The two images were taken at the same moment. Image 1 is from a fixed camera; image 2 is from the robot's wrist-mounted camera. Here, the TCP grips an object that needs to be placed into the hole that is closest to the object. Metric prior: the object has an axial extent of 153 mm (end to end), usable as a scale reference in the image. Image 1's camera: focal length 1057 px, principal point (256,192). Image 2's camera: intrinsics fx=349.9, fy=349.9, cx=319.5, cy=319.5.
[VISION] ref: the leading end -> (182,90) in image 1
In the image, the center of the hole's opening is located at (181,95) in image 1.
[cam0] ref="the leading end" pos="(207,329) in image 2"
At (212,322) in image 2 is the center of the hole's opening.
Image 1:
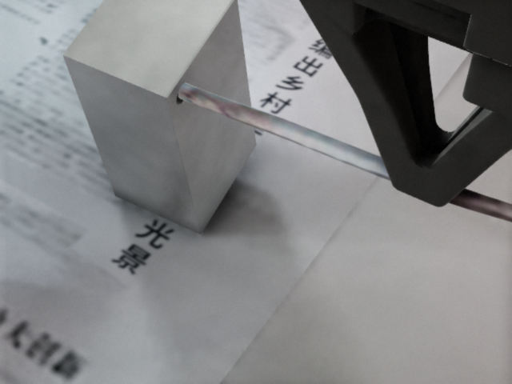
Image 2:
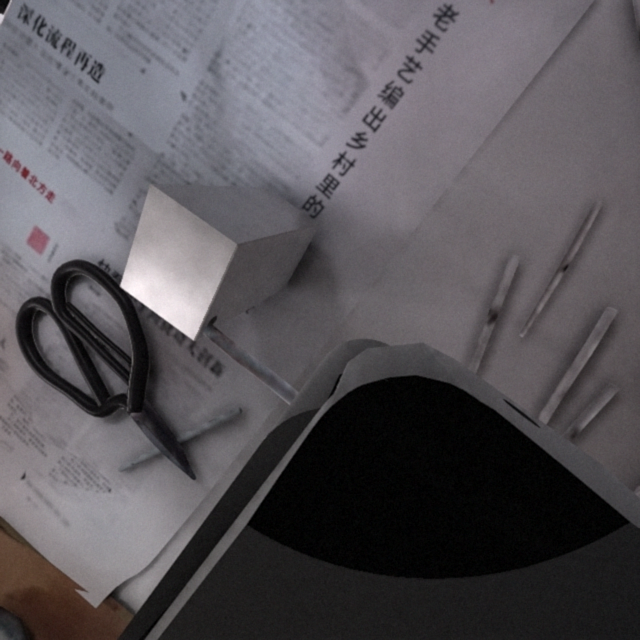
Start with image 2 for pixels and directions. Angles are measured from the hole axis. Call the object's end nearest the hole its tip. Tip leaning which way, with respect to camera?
Away from the camera.
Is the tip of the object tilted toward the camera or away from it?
away
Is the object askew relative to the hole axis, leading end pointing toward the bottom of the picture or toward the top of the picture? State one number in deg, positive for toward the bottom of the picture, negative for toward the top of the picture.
-2
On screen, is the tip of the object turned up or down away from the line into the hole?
up
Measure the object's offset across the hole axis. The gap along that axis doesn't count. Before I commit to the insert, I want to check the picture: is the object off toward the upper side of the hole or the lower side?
It's off toward the lower side in the picture.
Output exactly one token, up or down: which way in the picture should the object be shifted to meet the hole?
up
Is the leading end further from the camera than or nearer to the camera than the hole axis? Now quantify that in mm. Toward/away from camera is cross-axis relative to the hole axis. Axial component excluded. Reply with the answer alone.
Nearer, 2.7 mm
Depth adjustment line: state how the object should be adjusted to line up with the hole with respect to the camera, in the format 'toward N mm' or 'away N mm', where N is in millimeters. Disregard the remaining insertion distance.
away 2.7 mm
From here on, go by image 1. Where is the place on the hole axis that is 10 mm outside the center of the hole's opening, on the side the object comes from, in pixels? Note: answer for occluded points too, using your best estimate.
(211,107)
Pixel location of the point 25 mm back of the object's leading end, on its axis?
(259,118)
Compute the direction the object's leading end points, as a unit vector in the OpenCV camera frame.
[-0.87, -0.34, 0.34]
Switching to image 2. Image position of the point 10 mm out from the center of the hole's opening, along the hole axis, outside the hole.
(233,337)
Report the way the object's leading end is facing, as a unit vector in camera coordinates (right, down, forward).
[-0.80, -0.59, 0.13]
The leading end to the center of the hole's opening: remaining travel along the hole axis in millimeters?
1.3 mm
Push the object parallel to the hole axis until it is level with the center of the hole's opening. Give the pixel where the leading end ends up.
(204,327)
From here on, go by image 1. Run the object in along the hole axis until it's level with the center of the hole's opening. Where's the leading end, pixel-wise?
(178,89)
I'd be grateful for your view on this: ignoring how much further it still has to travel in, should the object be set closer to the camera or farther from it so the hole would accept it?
farther
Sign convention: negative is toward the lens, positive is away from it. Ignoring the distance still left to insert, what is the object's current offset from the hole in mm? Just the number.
-3.9
